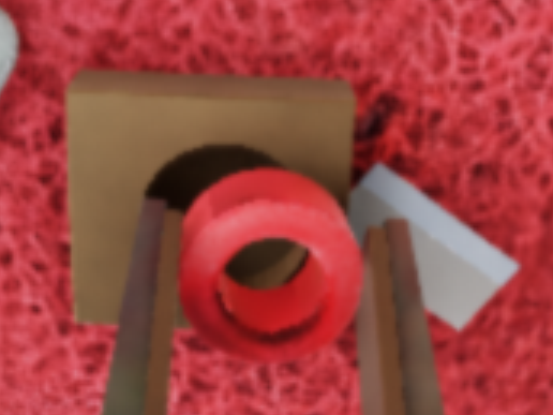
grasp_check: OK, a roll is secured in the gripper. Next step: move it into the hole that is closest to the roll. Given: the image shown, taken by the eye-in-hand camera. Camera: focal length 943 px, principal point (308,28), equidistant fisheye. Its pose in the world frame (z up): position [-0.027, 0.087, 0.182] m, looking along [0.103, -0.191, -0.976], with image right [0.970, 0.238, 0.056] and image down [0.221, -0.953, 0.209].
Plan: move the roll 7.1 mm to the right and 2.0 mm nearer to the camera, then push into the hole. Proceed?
Not yet. That move goes the wrong way. Swing the roll's rear end 5° to the left, pivoting on its leading end. Move the roll 7.1 mm to the left and 2.0 mm nearer to the camera. Then slide it straight in.
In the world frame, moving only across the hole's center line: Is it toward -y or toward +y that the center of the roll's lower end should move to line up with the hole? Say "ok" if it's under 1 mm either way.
ok
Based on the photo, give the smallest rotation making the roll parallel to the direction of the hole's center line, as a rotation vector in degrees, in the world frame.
[2, -5, 0]
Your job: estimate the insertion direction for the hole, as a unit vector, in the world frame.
[0.00, 0.00, -1.00]
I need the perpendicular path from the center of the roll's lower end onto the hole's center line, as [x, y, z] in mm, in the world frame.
[-7.3, 0.5, 0.0]
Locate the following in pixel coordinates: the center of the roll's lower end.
(263,248)
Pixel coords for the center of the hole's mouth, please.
(224,225)
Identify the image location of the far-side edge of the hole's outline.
(224,301)
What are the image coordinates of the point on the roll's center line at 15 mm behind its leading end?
(272,285)
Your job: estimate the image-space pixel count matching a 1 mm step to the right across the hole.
5.5
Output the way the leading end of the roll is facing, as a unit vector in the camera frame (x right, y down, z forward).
[-0.14, -0.20, 0.97]
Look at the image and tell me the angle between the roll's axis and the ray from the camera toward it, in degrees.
25°
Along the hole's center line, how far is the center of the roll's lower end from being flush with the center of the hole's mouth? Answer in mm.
5.1 mm
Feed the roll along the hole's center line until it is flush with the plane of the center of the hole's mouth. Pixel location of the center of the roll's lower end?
(263,236)
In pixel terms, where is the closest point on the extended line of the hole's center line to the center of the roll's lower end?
(224,237)
